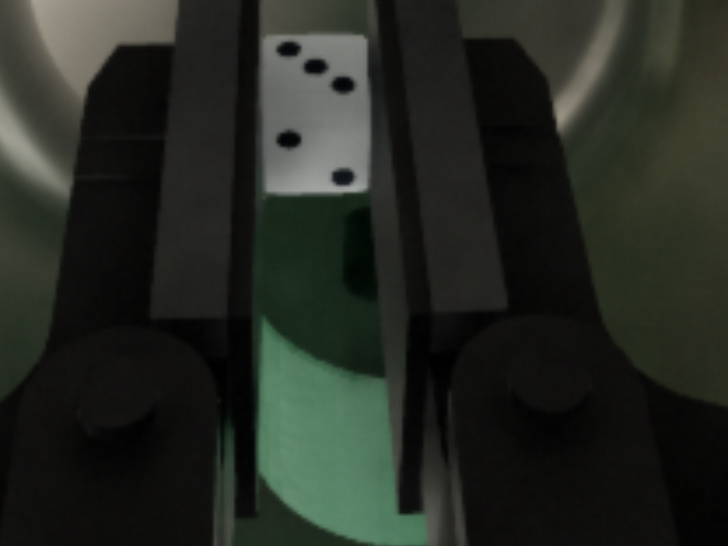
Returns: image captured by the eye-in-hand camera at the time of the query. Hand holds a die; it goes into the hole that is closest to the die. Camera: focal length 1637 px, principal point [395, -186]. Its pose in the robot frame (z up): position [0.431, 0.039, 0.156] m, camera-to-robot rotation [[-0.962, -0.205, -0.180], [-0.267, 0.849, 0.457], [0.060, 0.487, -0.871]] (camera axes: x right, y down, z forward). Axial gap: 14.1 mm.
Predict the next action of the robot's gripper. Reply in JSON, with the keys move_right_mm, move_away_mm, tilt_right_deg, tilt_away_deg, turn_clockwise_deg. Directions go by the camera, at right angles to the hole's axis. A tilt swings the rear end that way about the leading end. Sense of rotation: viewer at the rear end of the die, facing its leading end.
{"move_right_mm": 8.8, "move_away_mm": 2.8, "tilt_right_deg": 0, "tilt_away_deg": 5, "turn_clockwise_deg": 0}

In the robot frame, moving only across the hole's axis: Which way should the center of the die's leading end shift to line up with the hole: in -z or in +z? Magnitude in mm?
2.4 mm -z

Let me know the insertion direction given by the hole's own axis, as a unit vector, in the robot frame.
[-0.25, 0.97, 0.00]

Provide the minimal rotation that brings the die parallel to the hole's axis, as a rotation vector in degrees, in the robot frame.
[4, 1, 0]

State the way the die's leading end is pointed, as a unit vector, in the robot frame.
[-0.24, 0.97, -0.08]
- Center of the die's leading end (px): [315, 158]
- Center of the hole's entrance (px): [406, 251]
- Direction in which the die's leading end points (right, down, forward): [-0.03, 0.83, 0.55]
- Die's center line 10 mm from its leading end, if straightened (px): [315, 71]
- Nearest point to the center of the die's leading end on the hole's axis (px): [410, 139]
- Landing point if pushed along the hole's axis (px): [315, 271]
